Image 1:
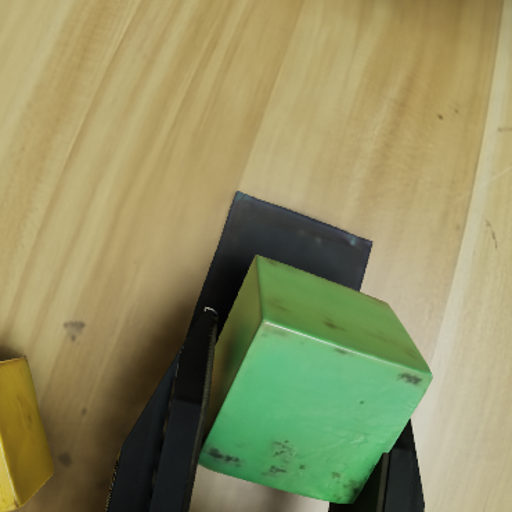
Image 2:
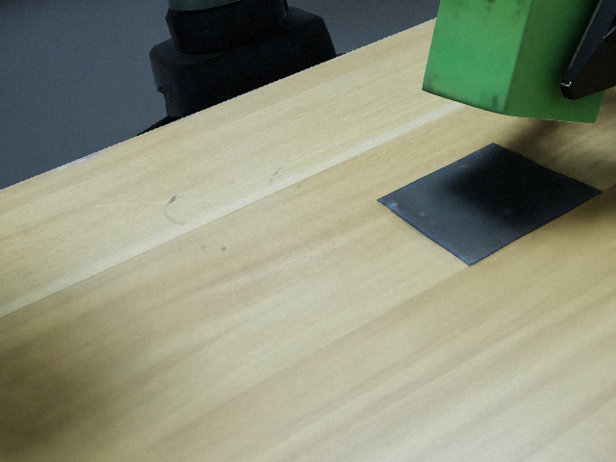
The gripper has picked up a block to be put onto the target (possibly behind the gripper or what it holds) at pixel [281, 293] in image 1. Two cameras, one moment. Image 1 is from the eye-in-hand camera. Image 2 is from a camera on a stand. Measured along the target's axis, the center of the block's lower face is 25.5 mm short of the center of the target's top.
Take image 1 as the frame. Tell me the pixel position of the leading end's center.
[294, 341]
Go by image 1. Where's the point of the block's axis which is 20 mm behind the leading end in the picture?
[303, 379]
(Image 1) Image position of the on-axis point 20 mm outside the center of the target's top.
[292, 289]
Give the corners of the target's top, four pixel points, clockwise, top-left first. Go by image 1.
[234, 189], [375, 237], [328, 396], [180, 350]
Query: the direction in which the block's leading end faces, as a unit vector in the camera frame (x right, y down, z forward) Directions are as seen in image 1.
[-0.05, -0.22, 0.97]
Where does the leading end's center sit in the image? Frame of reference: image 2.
[505, 107]
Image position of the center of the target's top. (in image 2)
[483, 196]
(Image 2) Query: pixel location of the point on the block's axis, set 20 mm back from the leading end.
[521, 43]
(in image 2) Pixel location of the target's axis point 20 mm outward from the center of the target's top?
[481, 143]
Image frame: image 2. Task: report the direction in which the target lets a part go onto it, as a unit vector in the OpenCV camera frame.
[0.18, 0.81, 0.56]
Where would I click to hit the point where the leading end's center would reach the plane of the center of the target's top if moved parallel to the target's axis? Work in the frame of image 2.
[506, 175]
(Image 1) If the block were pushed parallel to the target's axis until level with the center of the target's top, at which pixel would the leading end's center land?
[280, 338]
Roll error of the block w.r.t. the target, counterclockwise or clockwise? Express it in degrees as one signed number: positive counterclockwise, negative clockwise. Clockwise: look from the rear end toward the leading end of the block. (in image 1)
-2.9
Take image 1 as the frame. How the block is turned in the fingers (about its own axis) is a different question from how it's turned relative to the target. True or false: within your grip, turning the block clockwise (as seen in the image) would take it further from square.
True
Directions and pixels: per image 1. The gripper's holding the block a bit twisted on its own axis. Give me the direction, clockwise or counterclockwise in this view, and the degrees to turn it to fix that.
Counterclockwise, 2.6°
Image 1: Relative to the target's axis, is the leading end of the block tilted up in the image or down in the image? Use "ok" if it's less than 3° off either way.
up
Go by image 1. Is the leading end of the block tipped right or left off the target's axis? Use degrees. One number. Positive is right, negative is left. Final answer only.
3.3
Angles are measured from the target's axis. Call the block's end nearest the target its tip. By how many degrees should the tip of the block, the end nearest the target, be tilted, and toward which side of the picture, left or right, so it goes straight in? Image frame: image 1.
3.3° to the left
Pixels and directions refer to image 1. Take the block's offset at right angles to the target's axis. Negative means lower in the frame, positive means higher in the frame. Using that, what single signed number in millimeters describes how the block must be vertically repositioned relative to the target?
+14.5 mm
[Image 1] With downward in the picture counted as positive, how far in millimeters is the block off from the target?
+14.5 mm
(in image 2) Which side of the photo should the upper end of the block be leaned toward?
The left.
